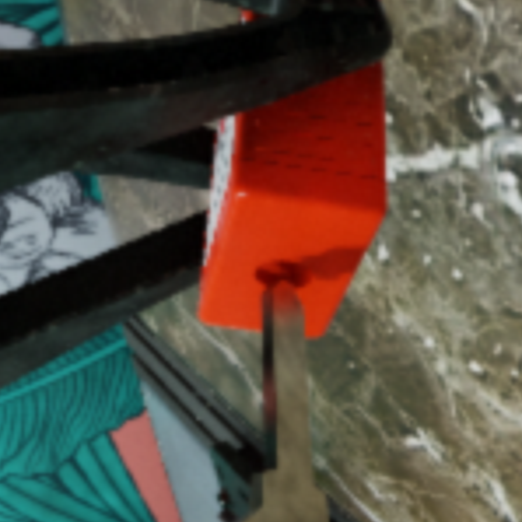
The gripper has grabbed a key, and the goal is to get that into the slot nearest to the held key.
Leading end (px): [281, 283]
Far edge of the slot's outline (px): [283, 289]
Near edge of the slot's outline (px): [284, 260]
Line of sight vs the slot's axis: 60.5°
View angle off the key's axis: 60.0°
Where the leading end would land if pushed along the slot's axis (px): [282, 273]
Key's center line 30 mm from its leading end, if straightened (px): [272, 488]

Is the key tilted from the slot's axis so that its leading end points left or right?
Left

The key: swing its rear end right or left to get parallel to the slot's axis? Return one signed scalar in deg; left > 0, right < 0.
4.0
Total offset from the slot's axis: 0 mm
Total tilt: 4.2°
